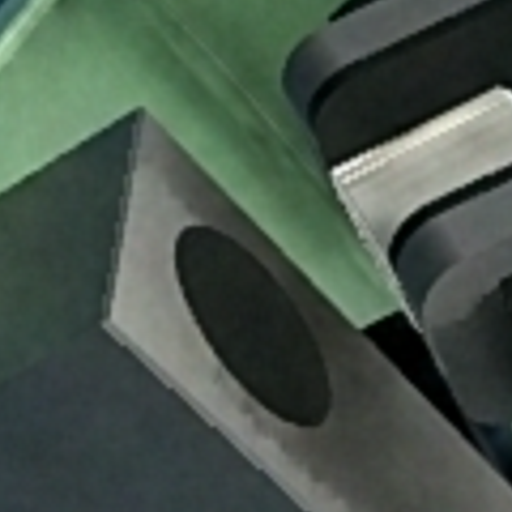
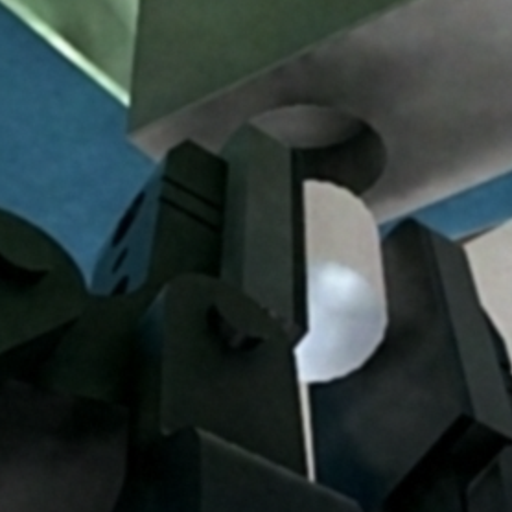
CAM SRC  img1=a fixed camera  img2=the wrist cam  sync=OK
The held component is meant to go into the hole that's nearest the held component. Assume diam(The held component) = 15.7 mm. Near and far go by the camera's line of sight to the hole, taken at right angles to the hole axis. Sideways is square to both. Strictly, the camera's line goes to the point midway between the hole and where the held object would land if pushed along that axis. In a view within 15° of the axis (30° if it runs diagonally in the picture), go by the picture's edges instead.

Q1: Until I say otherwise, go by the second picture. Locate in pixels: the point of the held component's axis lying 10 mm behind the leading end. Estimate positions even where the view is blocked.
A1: [309, 289]
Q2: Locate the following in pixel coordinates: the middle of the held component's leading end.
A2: [308, 240]
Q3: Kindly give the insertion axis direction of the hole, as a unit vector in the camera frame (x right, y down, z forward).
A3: [-0.01, -0.79, 0.61]
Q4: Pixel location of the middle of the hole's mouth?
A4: [305, 159]
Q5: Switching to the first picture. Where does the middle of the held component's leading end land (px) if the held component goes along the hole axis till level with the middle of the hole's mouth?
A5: [260, 328]
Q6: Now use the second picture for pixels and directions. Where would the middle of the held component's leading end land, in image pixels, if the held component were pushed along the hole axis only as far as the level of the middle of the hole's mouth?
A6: [307, 156]
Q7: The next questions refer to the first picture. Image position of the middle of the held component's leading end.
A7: [378, 259]
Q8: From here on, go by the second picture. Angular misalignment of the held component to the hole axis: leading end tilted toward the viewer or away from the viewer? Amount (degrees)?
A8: 23° away
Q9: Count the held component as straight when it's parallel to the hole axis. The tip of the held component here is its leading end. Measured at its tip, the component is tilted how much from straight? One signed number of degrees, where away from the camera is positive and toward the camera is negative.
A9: +23°
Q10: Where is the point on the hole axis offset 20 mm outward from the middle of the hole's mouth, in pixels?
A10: [307, 300]
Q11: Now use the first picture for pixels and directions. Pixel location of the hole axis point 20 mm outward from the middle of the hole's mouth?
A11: [451, 212]
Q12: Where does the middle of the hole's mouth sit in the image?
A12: [256, 326]
